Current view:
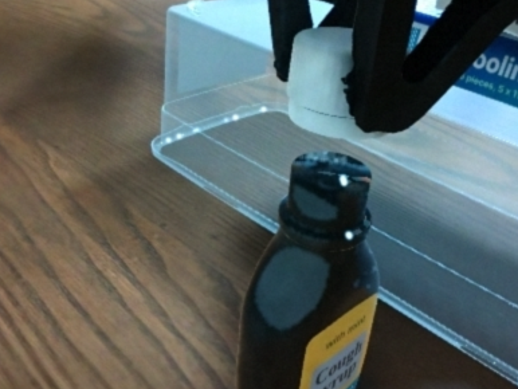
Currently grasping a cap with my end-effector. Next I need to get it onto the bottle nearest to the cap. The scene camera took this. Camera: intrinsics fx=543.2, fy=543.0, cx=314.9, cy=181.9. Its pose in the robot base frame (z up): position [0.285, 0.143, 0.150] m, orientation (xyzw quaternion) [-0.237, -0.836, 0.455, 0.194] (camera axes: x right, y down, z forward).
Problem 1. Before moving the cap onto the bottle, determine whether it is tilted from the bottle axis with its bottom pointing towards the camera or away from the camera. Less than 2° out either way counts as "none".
Towards
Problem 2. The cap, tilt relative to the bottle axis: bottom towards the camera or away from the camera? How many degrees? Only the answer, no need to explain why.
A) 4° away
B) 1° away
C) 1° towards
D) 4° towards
D
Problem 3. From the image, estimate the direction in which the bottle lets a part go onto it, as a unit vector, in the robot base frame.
[0.00, 0.00, -1.00]
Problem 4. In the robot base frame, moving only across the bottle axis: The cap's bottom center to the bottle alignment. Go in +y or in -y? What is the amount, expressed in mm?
-y, 5.4 mm
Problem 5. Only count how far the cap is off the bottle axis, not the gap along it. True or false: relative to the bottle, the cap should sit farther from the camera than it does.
True
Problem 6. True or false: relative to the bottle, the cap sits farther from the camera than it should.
False
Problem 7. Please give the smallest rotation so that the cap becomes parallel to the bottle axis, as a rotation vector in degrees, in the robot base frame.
[-3, 2, 0]
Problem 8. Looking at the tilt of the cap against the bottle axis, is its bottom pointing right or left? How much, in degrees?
Right, 1°
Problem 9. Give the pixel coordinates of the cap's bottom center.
(342, 119)
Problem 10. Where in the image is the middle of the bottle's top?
(331, 170)
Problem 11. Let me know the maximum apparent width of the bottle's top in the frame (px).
81 px
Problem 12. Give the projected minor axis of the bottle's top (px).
40 px
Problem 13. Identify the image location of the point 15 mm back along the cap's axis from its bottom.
(349, 63)
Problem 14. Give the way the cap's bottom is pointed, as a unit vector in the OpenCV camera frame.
[-0.10, 0.89, 0.45]
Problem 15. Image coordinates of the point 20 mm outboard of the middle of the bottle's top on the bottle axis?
(340, 108)
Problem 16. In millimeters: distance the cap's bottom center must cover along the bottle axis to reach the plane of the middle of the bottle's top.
19.6 mm
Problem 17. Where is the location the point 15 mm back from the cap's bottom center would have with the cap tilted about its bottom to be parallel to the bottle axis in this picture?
(349, 64)
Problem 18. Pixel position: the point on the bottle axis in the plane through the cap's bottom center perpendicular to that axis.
(340, 109)
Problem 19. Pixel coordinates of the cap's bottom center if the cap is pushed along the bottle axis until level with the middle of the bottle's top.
(332, 181)
